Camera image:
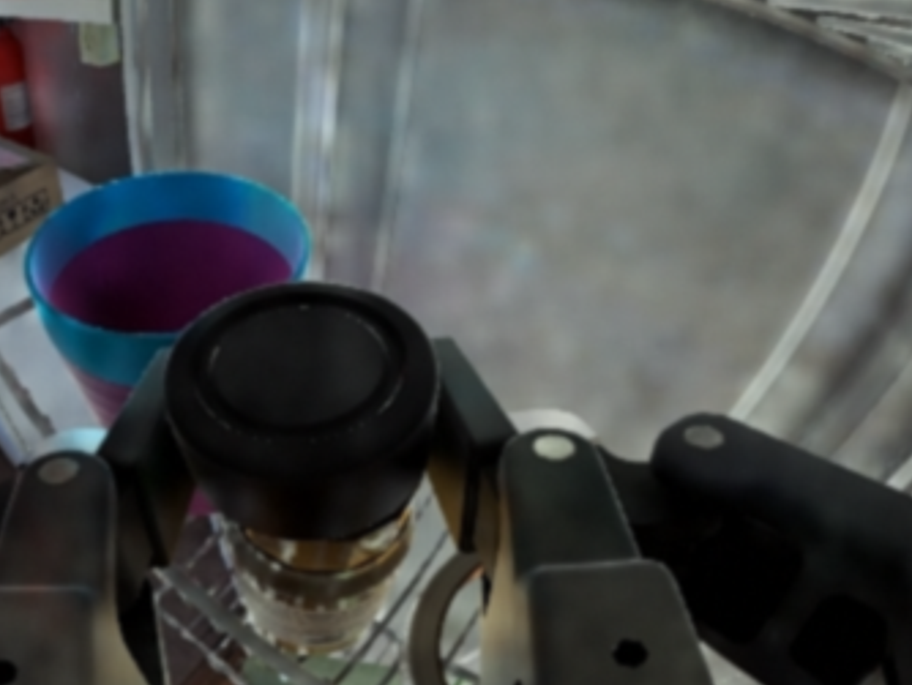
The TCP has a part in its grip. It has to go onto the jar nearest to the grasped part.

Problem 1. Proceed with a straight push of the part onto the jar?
Not yet. Tilt the part's back end 7° to the right and 2° nearer to the camera, pivoting on its leading end. Move the part 3.2 mm to the right. Then slide it straight on.
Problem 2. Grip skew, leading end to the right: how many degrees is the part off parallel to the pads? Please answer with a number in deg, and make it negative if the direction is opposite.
2
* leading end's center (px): (308, 434)
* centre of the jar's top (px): (324, 454)
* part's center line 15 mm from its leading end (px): (300, 378)
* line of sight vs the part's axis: 38°
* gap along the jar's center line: 7.0 mm
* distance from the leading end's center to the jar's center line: 3.3 mm
